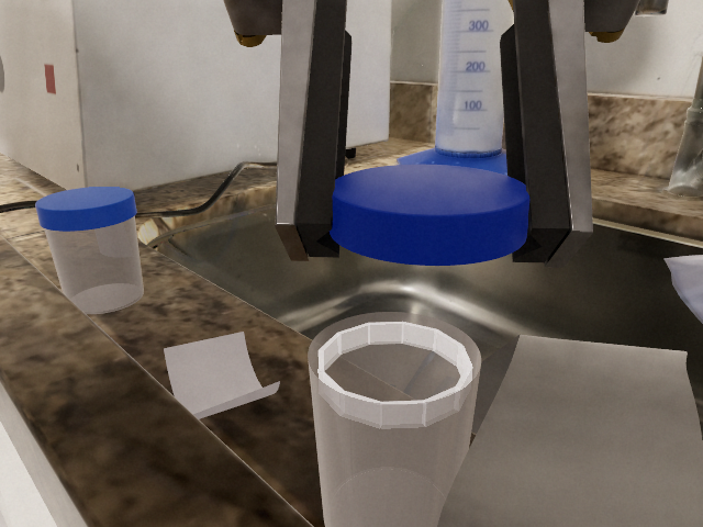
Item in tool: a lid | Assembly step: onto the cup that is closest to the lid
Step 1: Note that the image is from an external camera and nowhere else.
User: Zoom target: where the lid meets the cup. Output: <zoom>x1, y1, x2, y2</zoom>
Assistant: <zoom>250, 80, 640, 470</zoom>
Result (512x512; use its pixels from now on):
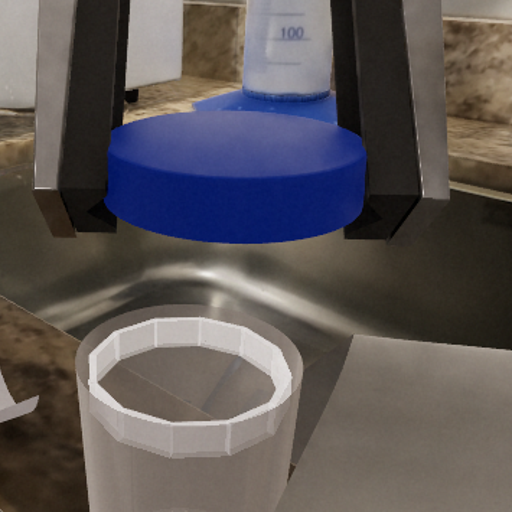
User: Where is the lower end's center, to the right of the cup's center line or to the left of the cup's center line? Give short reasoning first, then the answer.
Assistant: Lower end at (230, 194), cup at (187, 365)
Gap along the axis ≈ 34.4 mm
Pushed straight on, it lands at (223, 359)
Its miss has a component of 35.5 px to the right
Scale that way ≈ 5.12 px/mm
Offset = 35.5 / 5.12 = 6.9 mm
Answer: Right
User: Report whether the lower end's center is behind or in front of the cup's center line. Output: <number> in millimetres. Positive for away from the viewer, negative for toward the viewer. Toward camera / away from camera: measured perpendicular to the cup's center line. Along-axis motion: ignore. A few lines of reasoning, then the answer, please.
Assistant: Lower end at (230, 194), cup at (187, 365)
Gap along the axis ≈ 34.4 mm
Pushed straight on, it lands at (223, 359)
Its miss has a component of 7.7 px away from the viewer
Scale that way ≈ 2.73 px/mm
Offset = 7.7 / 2.73 = 2.8 mm
Answer: 2.8
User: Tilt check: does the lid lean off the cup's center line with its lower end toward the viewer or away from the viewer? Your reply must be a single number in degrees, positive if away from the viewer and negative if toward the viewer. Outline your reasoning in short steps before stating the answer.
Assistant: If it were straight, the lid would be seen about 71° from end-on
It's seen about 71° from end-on
Its rear end leans 71 - 71 = 0°
Answer: 0
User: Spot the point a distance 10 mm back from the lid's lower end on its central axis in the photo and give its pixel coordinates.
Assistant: (232, 139)
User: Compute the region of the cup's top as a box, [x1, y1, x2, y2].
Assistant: [88, 317, 289, 426]
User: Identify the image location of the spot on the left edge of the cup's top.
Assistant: (87, 360)
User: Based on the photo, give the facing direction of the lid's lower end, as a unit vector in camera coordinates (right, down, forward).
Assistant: [0.01, 0.92, 0.39]
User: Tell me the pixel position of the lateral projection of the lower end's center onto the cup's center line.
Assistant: (191, 198)
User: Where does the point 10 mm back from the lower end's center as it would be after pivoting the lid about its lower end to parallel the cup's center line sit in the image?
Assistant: (232, 139)
